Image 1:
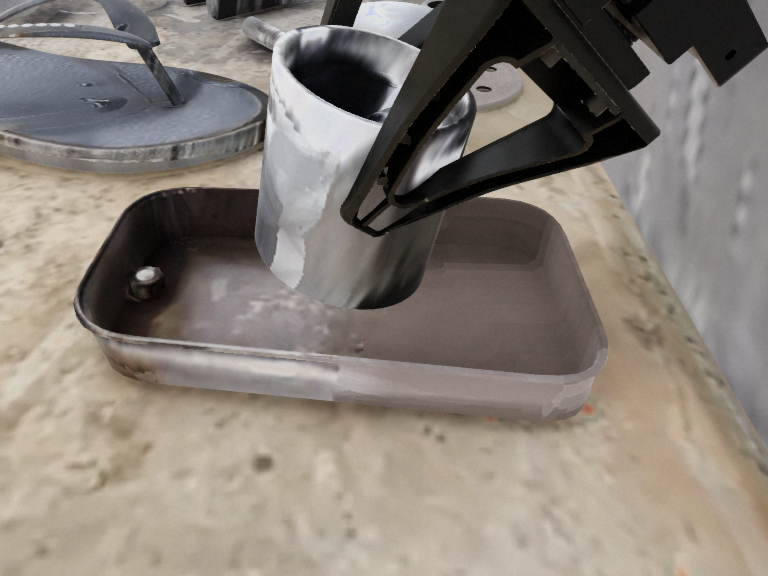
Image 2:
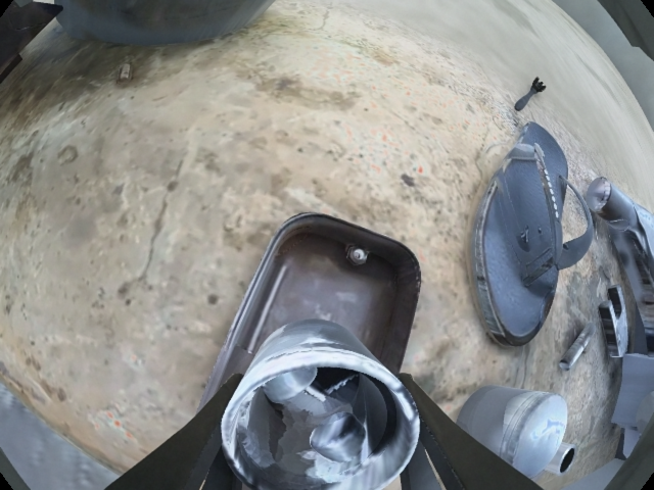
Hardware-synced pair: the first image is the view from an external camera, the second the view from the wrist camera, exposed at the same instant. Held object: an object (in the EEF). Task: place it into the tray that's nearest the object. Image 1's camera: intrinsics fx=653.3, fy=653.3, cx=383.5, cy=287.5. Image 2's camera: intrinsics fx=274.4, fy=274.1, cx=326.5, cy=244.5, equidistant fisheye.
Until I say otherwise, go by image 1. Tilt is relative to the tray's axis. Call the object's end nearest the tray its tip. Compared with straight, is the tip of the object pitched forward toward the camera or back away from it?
The tip is pitched back away from the camera.

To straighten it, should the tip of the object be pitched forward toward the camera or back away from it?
The tip should be pitched forward toward the camera.

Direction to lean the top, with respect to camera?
Away from the camera.

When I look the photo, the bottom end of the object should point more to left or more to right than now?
right

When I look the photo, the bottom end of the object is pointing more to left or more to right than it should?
left

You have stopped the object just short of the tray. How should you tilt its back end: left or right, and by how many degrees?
Left, 13°
